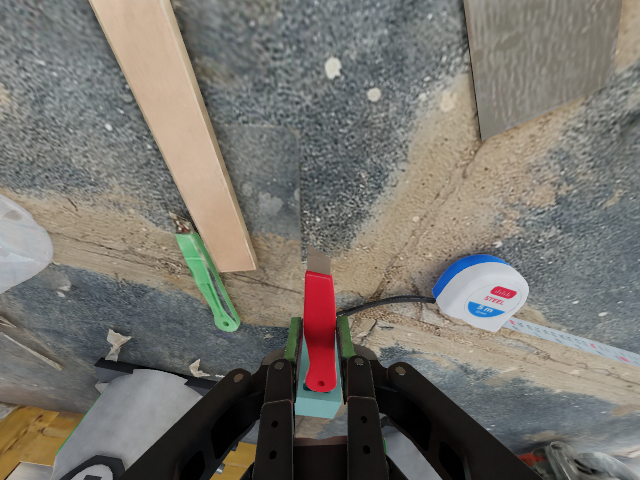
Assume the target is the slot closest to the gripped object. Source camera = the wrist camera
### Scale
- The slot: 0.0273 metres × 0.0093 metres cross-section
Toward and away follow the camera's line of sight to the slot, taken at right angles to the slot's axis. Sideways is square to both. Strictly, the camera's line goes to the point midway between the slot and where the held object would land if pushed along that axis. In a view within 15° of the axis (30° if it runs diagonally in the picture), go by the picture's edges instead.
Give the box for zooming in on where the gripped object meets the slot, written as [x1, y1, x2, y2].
[270, 320, 400, 450]
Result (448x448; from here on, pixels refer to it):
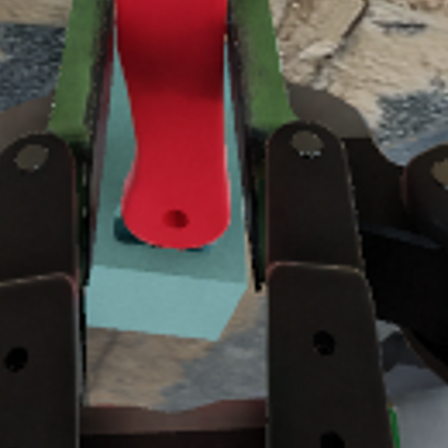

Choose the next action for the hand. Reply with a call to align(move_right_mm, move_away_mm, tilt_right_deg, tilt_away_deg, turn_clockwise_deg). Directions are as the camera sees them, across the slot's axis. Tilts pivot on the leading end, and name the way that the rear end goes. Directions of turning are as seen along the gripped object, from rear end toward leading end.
align(-3.3, 6.3, 13, 1, -2)

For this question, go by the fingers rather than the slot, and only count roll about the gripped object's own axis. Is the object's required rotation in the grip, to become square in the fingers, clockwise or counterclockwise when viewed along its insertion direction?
Counterclockwise

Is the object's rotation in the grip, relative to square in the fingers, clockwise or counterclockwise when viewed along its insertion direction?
Clockwise

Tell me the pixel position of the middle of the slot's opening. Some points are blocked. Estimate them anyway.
[165, 228]

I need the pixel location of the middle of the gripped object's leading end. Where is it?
[176, 234]

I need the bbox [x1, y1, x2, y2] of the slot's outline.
[112, 202, 215, 254]

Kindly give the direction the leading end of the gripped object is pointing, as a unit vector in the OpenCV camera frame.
[0.02, 0.89, 0.46]

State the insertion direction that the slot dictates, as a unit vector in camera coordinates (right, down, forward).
[-0.19, 0.84, 0.51]

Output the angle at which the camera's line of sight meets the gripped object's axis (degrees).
28

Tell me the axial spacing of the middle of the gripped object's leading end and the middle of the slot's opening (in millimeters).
13.1

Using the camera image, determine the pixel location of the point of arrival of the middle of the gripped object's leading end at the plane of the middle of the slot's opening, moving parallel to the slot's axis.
[166, 259]

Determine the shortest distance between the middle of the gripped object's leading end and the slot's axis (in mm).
7.1
